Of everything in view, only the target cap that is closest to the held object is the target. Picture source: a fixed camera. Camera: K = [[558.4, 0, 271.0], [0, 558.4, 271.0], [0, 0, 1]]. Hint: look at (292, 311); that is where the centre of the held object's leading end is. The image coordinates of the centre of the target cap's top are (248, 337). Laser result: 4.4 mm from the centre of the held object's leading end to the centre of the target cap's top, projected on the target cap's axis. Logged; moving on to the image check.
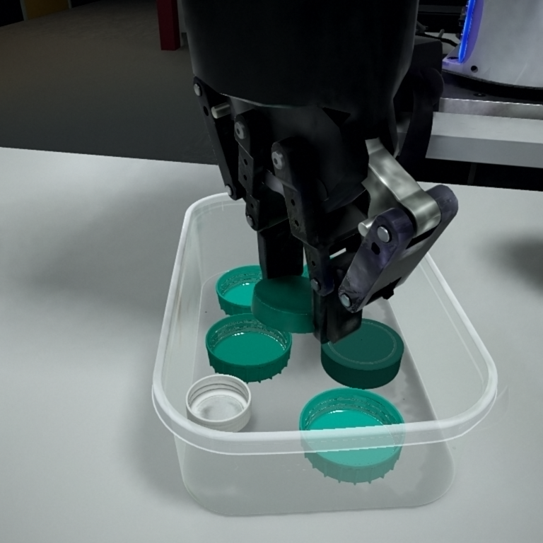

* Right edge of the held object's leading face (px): (334, 315)
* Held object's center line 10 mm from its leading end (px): (295, 293)
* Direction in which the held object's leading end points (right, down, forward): [-0.11, 0.90, 0.43]
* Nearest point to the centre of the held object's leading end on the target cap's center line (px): (248, 329)
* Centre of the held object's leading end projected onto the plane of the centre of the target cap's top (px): (292, 318)
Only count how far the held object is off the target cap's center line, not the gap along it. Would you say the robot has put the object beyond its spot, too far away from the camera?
Yes
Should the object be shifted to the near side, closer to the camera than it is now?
Yes
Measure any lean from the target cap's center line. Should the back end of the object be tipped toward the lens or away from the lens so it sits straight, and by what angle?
Toward the lens, 6°
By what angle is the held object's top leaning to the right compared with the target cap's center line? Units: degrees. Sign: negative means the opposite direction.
6
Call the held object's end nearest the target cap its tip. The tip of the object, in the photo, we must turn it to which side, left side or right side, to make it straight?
right
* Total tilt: 8 deg
